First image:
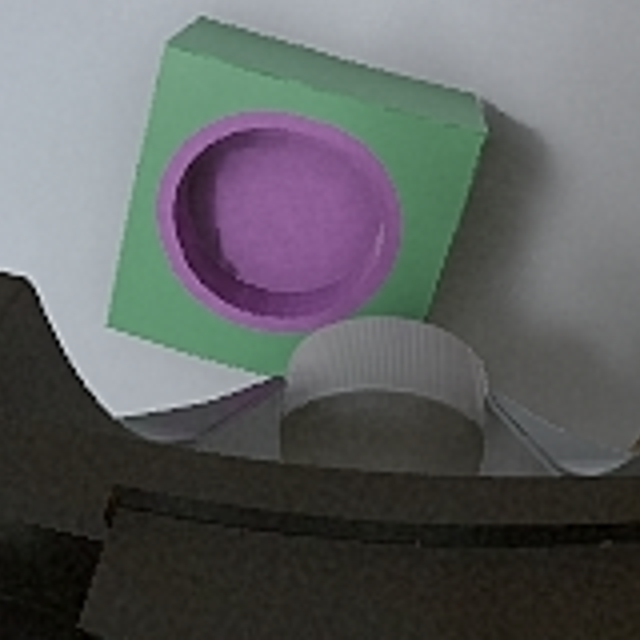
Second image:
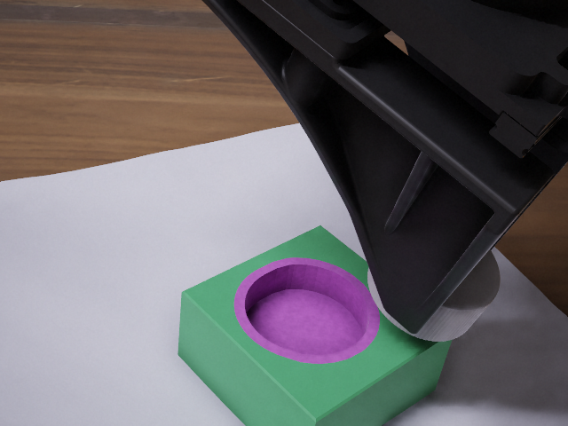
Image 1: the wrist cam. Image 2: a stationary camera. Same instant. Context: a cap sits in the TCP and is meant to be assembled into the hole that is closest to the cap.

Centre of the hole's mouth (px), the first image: [277, 226]
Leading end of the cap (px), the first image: [390, 382]
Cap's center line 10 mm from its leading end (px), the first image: [388, 422]
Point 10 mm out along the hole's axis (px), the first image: [269, 248]
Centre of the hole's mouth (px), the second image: [307, 307]
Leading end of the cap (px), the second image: [423, 292]
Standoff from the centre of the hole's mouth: 9.2 mm
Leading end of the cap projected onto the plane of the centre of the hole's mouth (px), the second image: [417, 312]
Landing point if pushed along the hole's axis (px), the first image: [390, 358]
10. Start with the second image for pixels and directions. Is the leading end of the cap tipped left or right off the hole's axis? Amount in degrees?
13.5° left
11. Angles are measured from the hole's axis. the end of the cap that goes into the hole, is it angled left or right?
left
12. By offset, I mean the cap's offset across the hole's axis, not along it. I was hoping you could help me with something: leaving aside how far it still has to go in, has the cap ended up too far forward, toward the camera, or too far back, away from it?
back
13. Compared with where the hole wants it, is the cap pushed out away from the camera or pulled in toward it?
Pushed out
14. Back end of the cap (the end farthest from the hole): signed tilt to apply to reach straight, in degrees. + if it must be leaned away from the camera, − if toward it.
7.5°
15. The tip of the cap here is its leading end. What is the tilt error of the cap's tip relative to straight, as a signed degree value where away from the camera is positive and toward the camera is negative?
+7.5°
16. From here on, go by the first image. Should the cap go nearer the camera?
Yes
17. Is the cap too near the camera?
No
